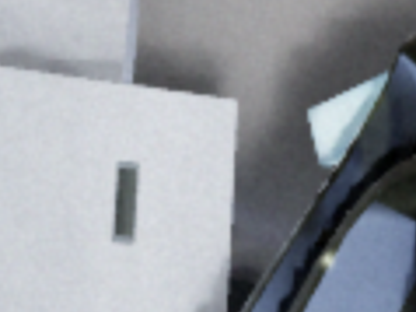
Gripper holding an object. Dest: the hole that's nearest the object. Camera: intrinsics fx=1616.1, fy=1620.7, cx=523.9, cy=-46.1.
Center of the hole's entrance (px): (125, 202)
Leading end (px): (318, 138)
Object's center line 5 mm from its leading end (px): (360, 118)
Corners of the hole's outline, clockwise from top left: (118, 167), (137, 169), (133, 236), (114, 235)
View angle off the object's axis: 47°
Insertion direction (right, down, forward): [-0.78, 0.14, 0.62]
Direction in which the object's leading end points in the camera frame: [-0.74, 0.38, 0.56]

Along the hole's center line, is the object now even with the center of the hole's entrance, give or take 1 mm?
No
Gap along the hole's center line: 14.0 mm
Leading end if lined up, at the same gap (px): (241, 194)
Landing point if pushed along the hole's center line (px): (203, 149)

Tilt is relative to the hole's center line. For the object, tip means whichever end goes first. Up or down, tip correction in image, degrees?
Up 15°

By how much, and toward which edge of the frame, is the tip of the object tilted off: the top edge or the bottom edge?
15° toward the bottom edge

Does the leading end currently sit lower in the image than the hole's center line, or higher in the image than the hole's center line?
Higher

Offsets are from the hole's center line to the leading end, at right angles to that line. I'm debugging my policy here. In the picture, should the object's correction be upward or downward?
Downward

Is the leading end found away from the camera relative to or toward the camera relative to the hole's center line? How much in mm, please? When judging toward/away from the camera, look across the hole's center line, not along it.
Away, 8.3 mm

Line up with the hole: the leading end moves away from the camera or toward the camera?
Toward
